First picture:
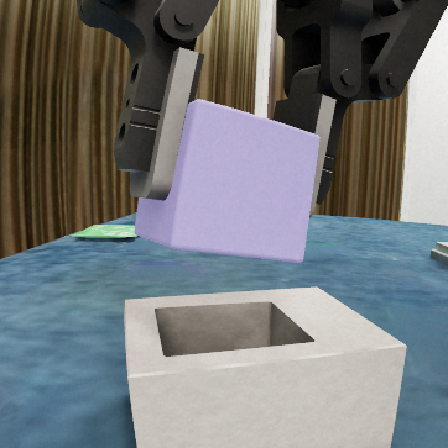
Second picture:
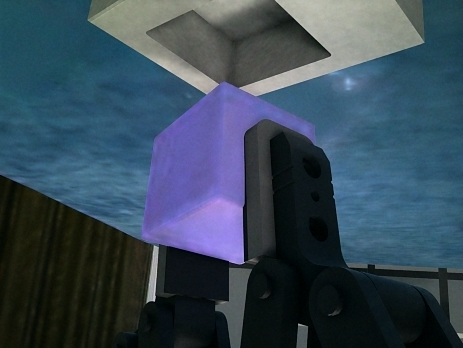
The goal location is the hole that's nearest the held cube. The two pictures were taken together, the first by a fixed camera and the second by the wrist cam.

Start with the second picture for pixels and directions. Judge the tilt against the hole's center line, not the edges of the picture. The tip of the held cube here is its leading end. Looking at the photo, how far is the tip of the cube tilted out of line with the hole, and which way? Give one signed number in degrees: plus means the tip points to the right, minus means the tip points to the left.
-4°
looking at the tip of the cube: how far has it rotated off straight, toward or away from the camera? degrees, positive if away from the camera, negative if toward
+10°
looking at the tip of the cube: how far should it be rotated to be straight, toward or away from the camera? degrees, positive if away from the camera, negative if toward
-10°
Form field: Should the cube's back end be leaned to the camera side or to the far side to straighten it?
The back end should be leaned 10° to the far side.
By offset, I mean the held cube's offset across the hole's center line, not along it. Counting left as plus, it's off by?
-1 mm
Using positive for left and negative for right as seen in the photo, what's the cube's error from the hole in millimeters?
-1 mm
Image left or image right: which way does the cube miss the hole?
Image right
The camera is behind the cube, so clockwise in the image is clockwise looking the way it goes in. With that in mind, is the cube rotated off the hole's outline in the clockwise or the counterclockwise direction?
It's rotated off in the counterclockwise direction.
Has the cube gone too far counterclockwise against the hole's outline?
Yes
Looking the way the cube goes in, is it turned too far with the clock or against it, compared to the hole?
Against it
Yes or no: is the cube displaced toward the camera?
No
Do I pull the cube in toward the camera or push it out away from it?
Pull it in toward the camera, 9 mm.
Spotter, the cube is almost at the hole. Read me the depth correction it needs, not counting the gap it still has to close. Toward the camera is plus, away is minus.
+9 mm
